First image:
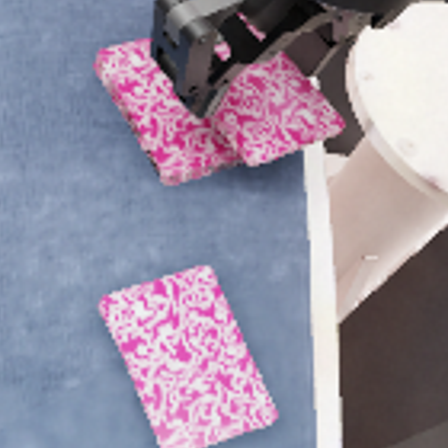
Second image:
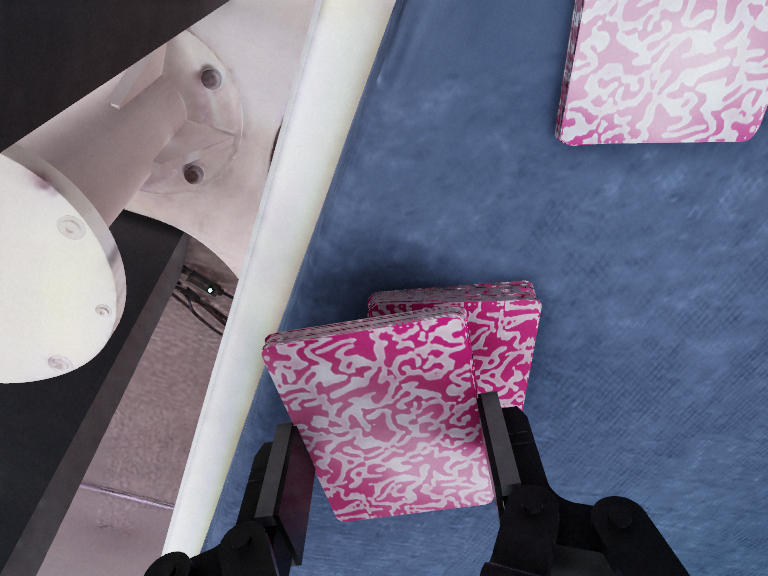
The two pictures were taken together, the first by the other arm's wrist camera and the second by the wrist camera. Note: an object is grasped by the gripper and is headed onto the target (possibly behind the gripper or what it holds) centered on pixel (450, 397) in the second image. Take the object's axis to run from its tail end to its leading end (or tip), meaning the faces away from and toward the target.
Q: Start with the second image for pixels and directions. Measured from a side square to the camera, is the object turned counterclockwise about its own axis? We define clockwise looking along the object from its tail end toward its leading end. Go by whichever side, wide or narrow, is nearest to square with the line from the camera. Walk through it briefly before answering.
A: Across its leading end, its midline runs from (304, 434) to (481, 410)
Square to the camera, that would run from (301, 423) to (481, 422)
So it's rolled about 11° counterclockwise
Final answer: Yes

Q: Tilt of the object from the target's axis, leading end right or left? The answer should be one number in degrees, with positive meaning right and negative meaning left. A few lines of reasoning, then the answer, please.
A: Leading end at (391, 422)
10 mm back along its center line: (391, 447)
If it were straight, that would be at (393, 447)
The difference has a component of 1.7 px left
At about 3.22 px/mm, that's 1.7 / 3.22 = 0.5 mm
Its tail end leans asin(0.5 / 10) = 3° that way, so its leading end points right
Final answer: 3

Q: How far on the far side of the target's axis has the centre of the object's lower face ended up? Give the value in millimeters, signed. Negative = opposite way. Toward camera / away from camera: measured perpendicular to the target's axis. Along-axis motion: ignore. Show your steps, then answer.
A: The second image: leading end at (391, 422), target at (450, 397)
The first image: leading end at (245, 85), target at (182, 97)
Let g be the gap along the axis, d the offset away from the second image's camera, and s the offset to the right in the second image
s ≈ -21.6 mm
In the second image it looks 4.3 mm out along the axis: 0.72 g + 0.69 d + 0.05 s = 4.3
In the first image it looks 27.5 mm across the axis (right is positive): -0.69 d - 0.73 s = 27.5
Solving: g = 23.8 mm, d = -17.0 mm
Final answer: -17.0

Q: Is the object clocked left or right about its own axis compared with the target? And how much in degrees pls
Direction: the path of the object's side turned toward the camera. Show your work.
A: Across its leading end, its midline runs from (304, 434) to (481, 410)
Matched to the target, that would run from (301, 423) to (481, 422)
So it's rolled about 11° left
Final answer: Left, 11°
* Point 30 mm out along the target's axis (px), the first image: (191, 67)
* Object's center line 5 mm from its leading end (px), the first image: (248, 80)
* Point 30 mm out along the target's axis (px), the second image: (464, 463)
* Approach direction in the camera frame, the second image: [-0.05, -0.56, 0.83]
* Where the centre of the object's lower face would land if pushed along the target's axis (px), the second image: (387, 372)
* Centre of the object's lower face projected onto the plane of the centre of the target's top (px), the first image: (236, 108)

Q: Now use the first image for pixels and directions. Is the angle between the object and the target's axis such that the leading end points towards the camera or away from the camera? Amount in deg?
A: Towards, 2°
